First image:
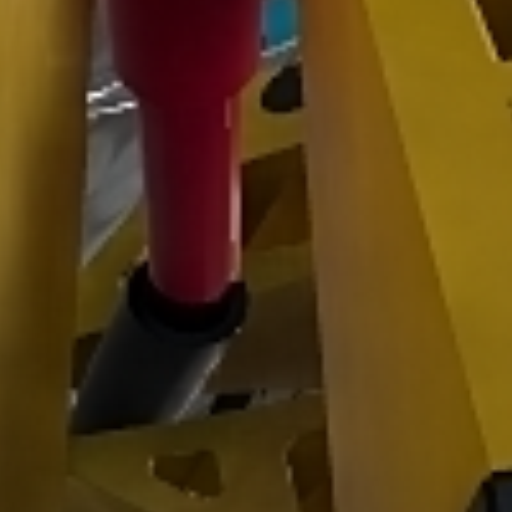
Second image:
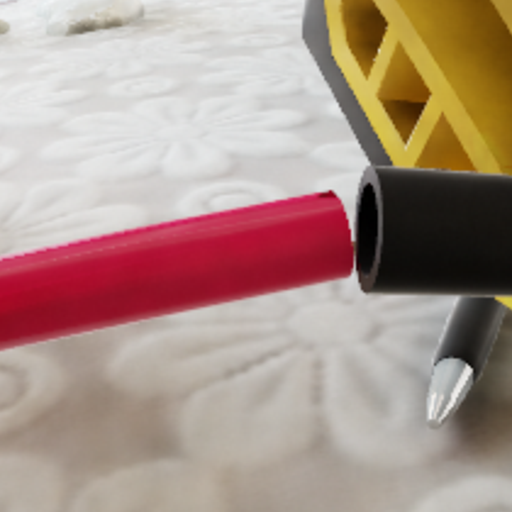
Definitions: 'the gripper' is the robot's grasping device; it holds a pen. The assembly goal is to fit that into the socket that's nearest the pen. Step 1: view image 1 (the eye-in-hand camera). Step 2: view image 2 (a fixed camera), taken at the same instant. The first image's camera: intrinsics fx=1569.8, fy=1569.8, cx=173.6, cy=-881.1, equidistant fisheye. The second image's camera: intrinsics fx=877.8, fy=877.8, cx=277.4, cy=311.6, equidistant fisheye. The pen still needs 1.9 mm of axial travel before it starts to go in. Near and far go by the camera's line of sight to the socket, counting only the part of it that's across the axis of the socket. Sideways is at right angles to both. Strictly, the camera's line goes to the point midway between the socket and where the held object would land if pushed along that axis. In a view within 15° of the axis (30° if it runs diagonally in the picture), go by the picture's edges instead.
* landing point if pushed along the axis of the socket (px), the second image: (361, 234)
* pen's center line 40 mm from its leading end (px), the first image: (183, 10)
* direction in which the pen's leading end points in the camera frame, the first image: [0.03, 0.93, 0.36]
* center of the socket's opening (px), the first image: (187, 296)
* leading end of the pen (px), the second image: (339, 234)
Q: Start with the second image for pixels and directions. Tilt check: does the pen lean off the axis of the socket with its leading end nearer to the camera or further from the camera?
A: further
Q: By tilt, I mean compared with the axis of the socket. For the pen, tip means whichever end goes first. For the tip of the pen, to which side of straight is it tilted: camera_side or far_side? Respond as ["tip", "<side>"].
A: ["tip", "far_side"]
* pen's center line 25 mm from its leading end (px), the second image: (44, 294)
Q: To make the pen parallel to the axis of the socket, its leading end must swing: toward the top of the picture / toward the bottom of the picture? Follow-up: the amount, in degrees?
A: down, 13 degrees
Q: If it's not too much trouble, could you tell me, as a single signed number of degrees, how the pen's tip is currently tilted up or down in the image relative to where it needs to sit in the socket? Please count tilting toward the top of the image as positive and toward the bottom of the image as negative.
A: +13°
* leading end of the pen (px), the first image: (193, 267)
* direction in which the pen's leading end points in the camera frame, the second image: [0.96, -0.21, 0.17]
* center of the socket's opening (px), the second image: (367, 229)
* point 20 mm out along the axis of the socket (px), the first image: (243, 191)
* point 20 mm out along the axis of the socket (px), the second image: (121, 222)
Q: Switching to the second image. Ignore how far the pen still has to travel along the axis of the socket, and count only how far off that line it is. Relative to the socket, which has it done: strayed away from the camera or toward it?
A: away
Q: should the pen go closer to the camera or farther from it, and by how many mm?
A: closer to the camera, 2.1 mm
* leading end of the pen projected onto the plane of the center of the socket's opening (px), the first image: (189, 276)
